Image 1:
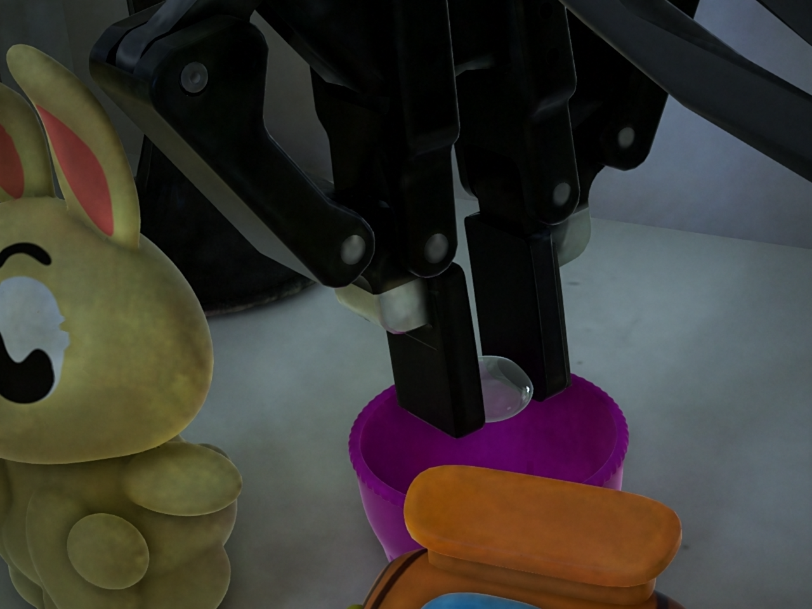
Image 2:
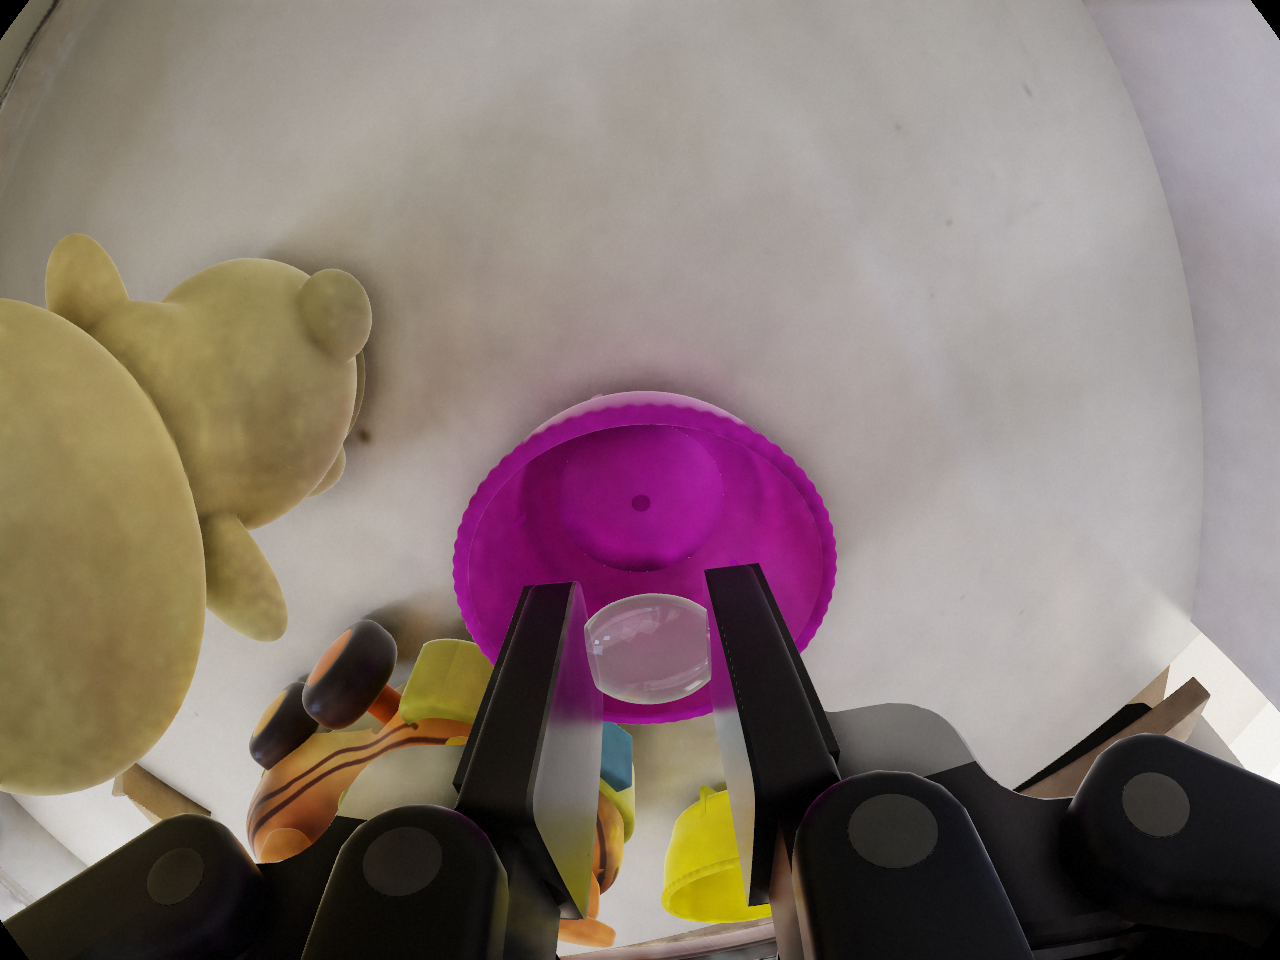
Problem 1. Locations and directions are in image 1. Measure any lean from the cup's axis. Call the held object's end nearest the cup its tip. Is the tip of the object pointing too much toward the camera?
No
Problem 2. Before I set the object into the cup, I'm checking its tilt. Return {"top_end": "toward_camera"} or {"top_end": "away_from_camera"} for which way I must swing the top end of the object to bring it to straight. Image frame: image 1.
{"top_end": "away_from_camera"}
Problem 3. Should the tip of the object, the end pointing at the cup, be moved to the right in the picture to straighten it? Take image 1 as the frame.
Yes
